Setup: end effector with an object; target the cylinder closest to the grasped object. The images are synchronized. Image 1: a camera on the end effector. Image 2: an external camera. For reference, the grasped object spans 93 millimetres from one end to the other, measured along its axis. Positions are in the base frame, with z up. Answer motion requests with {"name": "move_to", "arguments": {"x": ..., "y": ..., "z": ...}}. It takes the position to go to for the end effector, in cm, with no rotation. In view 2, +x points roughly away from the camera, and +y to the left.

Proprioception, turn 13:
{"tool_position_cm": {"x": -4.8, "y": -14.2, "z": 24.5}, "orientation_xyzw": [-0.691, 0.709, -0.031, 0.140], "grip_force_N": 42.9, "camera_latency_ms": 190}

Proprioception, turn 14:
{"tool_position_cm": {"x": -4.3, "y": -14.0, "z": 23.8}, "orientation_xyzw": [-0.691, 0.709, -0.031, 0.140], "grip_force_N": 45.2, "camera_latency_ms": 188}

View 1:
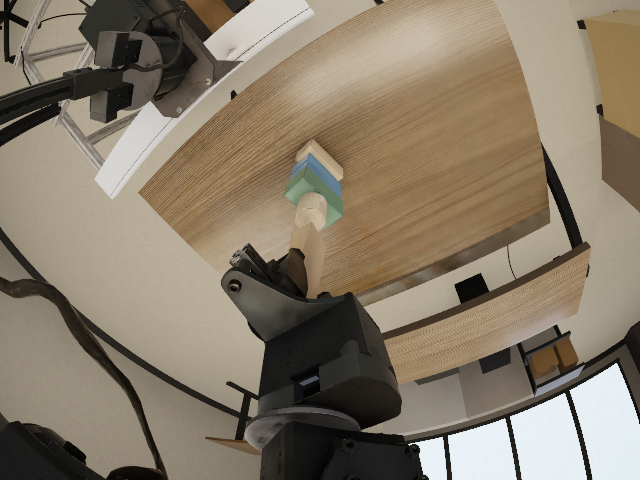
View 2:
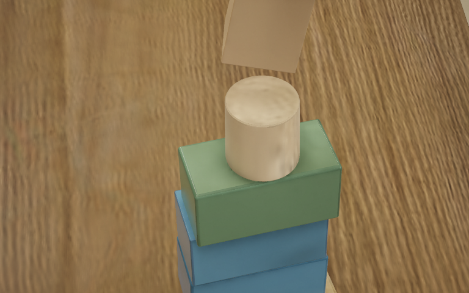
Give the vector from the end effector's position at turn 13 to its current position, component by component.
{"x": 0.5, "y": 0.2, "z": -0.7}
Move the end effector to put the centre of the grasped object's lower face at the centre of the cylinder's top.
{"name": "move_to", "arguments": {"x": -4.1, "y": -14.1, "z": 21.1}}
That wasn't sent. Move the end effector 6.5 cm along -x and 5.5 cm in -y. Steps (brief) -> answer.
Now at {"x": -4.3, "y": -14.0, "z": 23.8}
Move by {"x": -6.5, "y": -5.5, "z": 0.0}
x: -4.3 - 6.5 = -10.8
y: -14.0 - 5.5 = -19.5
z: 23.8 + 0.0 = 23.8
So: {"name": "move_to", "arguments": {"x": -10.8, "y": -19.5, "z": 23.8}}
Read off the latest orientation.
[-0.691, 0.709, -0.031, 0.140]
